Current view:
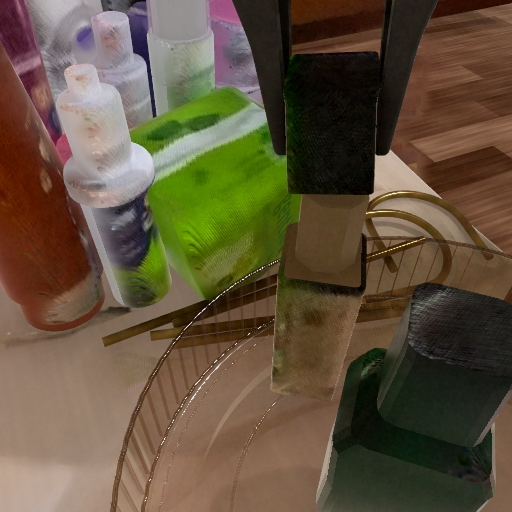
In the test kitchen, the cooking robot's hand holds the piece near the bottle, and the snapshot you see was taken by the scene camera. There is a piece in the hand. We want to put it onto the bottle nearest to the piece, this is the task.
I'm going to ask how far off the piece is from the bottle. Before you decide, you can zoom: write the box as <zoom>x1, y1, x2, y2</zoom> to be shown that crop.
<zoom>260, 30, 470, 240</zoom>
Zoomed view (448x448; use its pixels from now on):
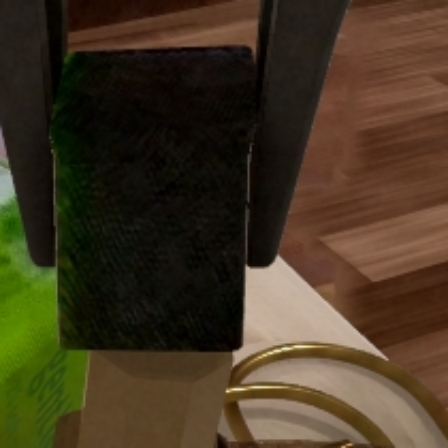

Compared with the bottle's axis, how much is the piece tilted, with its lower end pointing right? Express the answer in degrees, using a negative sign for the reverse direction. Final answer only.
7

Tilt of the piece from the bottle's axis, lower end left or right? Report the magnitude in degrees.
Right, 7°

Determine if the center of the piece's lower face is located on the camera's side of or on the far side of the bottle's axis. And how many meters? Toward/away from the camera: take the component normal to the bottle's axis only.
Far side, 0.0067 m

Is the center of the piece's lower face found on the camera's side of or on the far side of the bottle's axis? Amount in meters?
Far side, 0.0067 m
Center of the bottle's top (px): (161, 336)
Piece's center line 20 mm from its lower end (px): (153, 176)
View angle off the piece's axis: 55°
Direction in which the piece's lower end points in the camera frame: [0.10, 0.71, 0.70]
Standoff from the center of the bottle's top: 0.0037 m
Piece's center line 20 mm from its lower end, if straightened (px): (171, 175)
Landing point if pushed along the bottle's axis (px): (149, 310)
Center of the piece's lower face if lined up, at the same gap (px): (164, 317)
